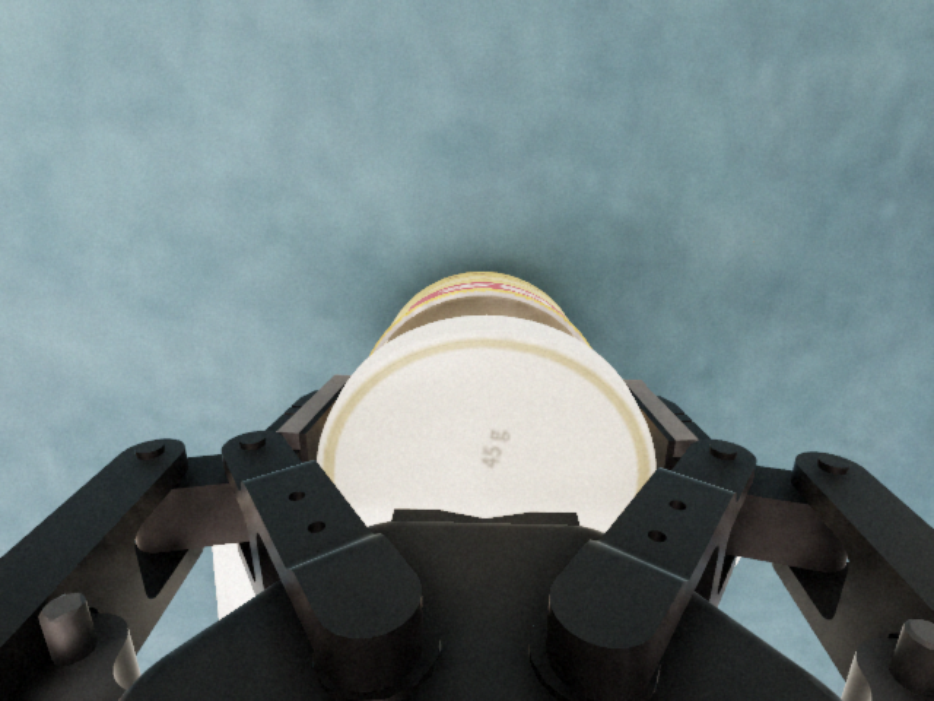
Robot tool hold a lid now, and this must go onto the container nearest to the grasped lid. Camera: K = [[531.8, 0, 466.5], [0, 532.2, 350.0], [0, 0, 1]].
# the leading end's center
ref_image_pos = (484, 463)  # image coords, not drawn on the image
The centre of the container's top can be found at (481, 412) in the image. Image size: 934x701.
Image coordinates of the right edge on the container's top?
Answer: (608, 409)

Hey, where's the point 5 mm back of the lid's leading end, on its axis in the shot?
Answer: (484, 476)

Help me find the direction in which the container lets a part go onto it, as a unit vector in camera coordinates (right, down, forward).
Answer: [0.02, -0.29, 0.96]

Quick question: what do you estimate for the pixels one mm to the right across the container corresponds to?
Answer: 3.5

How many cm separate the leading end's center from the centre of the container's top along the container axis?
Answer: 2.79 cm

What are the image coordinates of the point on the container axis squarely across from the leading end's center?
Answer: (482, 459)

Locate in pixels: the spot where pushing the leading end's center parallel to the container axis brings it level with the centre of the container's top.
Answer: (483, 415)

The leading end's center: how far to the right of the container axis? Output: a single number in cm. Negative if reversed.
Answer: 0.04

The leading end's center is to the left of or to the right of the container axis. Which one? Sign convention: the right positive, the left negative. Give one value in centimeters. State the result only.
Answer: 0.04

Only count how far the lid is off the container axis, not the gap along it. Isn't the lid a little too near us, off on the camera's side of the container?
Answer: No

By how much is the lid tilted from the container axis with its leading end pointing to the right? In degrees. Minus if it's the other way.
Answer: 1

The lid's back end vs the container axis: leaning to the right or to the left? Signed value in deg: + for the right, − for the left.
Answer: -1

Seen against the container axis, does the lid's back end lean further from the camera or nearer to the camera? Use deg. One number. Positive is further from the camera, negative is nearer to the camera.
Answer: 7

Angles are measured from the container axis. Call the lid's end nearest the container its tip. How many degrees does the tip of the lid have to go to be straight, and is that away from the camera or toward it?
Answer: 7°, away from the camera
